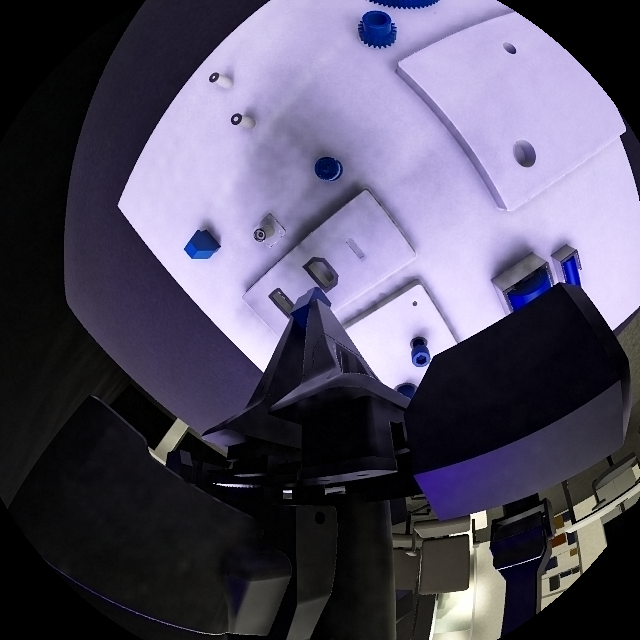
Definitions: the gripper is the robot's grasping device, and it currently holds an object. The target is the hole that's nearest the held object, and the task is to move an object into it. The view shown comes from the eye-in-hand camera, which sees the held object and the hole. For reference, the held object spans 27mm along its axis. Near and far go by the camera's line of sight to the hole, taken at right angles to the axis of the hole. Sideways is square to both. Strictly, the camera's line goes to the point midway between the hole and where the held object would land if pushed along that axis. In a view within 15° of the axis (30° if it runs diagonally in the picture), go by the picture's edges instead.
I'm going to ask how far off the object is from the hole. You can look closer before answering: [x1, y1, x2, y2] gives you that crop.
[270, 230, 370, 330]
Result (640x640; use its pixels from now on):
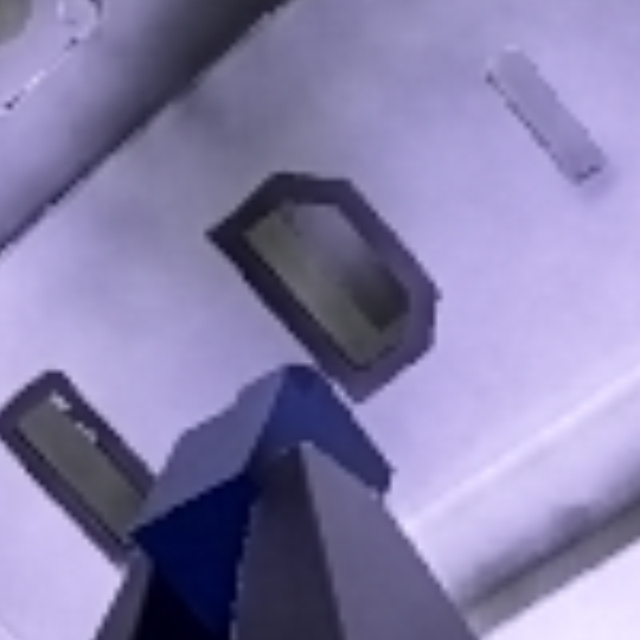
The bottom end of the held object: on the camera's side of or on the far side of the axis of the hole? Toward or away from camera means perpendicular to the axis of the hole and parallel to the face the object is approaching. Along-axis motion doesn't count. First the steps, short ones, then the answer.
Leading end at [323, 438], hole at [334, 277]
Gap along the axis ≈ 14.7 mm
Pushed straight in, it lands at [353, 377]
Its miss has a component of 77.1 px away from the camera
Scale that way ≈ 8.98 px/mm
Offset = 77.1 / 8.98 = 8.6 mm
So: Far side
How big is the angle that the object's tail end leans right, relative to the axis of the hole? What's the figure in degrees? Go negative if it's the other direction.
3
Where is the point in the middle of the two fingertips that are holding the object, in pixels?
[256, 532]
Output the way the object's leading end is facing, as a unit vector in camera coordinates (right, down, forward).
[0.19, -0.56, 0.81]
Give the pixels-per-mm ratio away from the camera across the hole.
9.2
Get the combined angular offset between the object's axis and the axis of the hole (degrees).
4°
